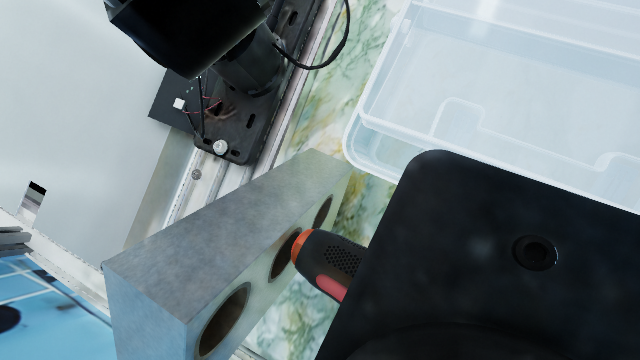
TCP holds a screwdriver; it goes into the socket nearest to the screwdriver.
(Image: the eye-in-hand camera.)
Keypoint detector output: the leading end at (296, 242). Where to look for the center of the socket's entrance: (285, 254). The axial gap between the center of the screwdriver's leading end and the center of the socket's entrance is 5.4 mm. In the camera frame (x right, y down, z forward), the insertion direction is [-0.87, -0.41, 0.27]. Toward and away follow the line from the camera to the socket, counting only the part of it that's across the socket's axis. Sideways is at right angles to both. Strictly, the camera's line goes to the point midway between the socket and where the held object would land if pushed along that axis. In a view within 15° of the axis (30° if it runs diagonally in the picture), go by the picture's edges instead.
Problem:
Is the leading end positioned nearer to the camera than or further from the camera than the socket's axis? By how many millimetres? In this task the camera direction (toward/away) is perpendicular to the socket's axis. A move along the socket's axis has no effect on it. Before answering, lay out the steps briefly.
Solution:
Leading end at (296, 242), socket at (285, 254)
Gap along the axis ≈ 5.4 mm
Pushed straight in, it lands at (287, 237)
Its miss has a component of 6.7 px nearer to the camera
Scale that way ≈ 0.48 px/mm
Offset = 6.7 / 0.48 = 14.0 mm
Answer: Nearer, 14.0 mm
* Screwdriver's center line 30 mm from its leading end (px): (346, 271)
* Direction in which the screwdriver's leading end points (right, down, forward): [-0.86, -0.42, 0.28]
